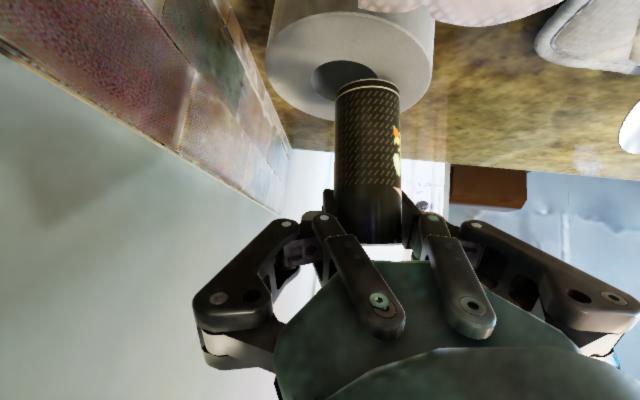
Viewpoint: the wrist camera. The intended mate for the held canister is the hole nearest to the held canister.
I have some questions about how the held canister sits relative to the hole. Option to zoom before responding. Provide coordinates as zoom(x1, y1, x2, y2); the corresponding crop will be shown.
zoom(220, 0, 550, 330)
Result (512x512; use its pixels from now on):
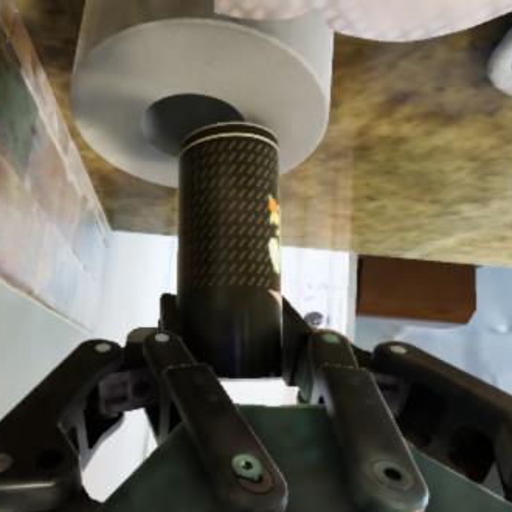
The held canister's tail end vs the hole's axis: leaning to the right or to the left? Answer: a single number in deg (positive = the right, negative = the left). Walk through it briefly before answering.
Leading end at [227, 149]
50 mm back along its center line: [229, 270]
If it were straight, that would be at [214, 267]
The difference has a component of 15.2 px to the right
At about 2.62 px/mm, that's 15.2 / 2.62 = 5.8 mm
Its tail end leans asin(5.8 / 50) = 7° that way, so its leading end points to the left
Answer: 7
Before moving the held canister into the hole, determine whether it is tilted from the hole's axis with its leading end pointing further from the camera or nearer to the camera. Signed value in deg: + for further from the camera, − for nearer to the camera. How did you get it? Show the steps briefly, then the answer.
If it were straight, the held canister would be seen about 57° from end-on
It's seen about 62° from end-on
Its tail end leans 62 - 57 = 5° further from the camera, so its leading end points nearer to the camera
Answer: -5
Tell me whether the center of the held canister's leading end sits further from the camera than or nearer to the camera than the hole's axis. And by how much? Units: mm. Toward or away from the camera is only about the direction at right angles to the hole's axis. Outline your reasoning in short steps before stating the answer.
Leading end at [227, 149], hole at [193, 131]
Gap along the axis ≈ 2.9 mm
Pushed straight in, it lands at [228, 142]
Its miss has a component of 8.9 px further from the camera
Scale that way ≈ 1.53 px/mm
Offset = 8.9 / 1.53 = 5.8 mm
Answer: Further, 5.8 mm
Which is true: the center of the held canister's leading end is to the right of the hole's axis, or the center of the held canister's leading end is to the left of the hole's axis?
Right
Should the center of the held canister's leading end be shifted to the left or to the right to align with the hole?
Left
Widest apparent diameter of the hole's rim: 106 px
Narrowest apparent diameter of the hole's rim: 66 px
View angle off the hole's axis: 55°
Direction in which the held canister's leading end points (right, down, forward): [0.01, -0.99, 0.11]
